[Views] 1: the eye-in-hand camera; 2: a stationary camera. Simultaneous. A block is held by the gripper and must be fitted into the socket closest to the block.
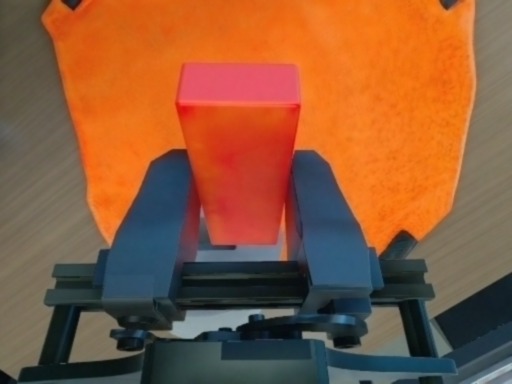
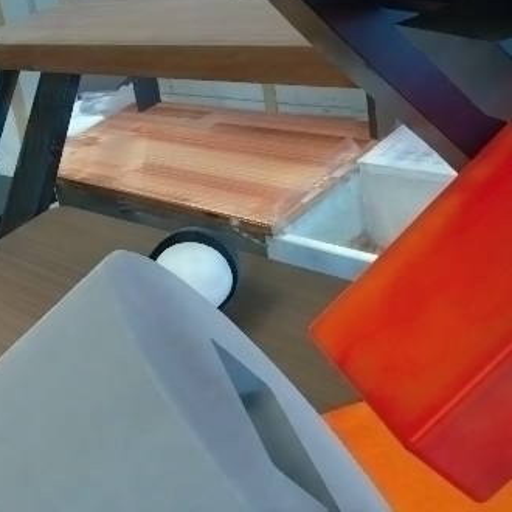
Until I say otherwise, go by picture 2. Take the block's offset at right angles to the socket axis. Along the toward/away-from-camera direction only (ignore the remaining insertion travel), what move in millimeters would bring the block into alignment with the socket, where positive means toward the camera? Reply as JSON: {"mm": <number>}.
{"mm": -20.2}
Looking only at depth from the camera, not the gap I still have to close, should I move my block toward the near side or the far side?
Toward the far side.
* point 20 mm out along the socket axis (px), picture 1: [200, 213]
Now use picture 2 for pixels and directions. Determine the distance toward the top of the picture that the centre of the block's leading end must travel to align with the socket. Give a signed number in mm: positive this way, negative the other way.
8.3
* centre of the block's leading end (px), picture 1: [244, 230]
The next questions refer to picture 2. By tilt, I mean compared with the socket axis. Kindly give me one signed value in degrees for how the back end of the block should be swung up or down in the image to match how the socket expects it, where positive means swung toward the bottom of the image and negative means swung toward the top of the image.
+5°
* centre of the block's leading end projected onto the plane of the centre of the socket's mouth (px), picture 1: [242, 248]
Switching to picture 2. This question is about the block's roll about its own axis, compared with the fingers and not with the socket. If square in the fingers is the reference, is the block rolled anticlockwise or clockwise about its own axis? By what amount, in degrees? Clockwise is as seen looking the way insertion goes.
clockwise, 1 degree
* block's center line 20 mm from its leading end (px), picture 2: [484, 309]
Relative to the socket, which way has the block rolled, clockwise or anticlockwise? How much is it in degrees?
clockwise, 4 degrees
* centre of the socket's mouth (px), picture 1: [202, 233]
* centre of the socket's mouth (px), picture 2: [271, 420]
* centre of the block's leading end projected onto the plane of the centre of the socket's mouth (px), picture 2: [284, 484]
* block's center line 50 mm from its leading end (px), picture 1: [242, 168]
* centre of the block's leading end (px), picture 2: [381, 409]
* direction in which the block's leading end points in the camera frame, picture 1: [-0.01, 0.51, 0.86]
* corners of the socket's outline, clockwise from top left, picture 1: [170, 217], [235, 216], [236, 249], [167, 251]
